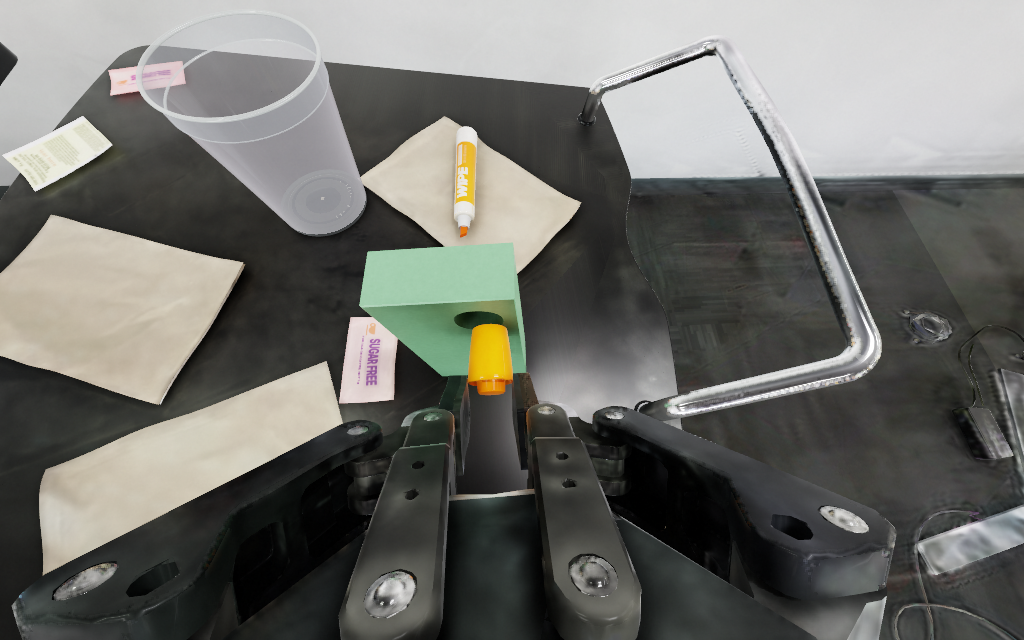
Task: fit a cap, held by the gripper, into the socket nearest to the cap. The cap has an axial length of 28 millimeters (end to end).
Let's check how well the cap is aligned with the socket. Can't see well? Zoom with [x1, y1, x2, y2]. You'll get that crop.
[440, 270, 560, 390]
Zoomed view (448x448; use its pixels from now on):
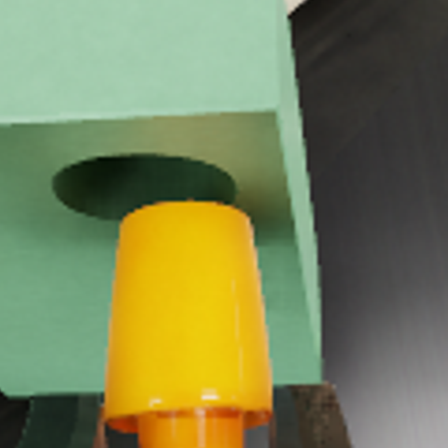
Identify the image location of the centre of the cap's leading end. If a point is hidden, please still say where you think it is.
(185, 221)
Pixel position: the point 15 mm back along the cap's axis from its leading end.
(188, 348)
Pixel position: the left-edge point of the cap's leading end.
(119, 222)
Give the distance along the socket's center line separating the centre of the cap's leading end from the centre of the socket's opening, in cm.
0.2
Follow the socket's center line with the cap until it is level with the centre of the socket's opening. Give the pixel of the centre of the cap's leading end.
(185, 203)
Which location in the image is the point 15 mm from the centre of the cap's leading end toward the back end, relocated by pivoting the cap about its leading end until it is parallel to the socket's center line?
(185, 347)
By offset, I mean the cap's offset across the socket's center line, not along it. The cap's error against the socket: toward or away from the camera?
Away
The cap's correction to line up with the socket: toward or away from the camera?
Toward
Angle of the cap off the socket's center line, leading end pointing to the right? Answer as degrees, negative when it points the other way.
-1
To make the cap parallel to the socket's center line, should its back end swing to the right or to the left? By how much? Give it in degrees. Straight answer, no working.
1 deg left
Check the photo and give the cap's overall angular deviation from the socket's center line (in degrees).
2
